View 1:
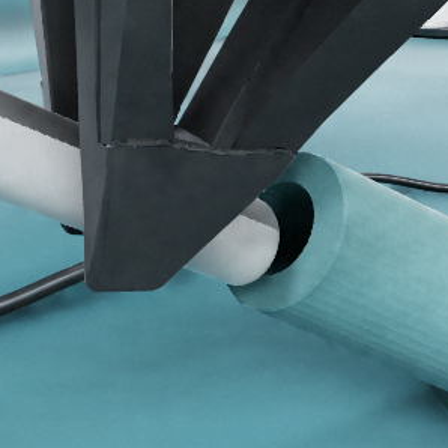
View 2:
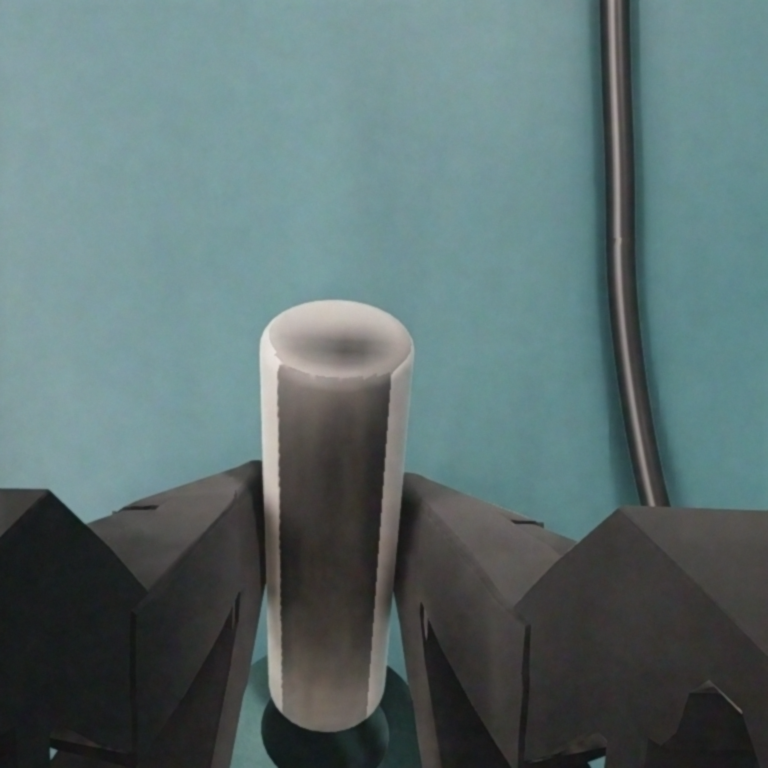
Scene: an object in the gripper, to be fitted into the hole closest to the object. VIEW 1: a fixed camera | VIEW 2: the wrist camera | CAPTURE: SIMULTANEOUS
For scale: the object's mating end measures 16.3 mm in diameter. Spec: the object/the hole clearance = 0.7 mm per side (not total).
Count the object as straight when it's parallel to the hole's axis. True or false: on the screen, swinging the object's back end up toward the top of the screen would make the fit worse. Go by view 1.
False

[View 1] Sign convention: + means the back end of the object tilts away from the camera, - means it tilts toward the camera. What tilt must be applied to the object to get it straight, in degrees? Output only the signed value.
+6

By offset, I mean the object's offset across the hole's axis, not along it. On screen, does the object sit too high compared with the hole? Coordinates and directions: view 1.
No

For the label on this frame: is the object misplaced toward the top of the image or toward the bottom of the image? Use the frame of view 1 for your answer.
Bottom

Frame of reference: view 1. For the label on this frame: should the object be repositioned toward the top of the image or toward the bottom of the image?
Top
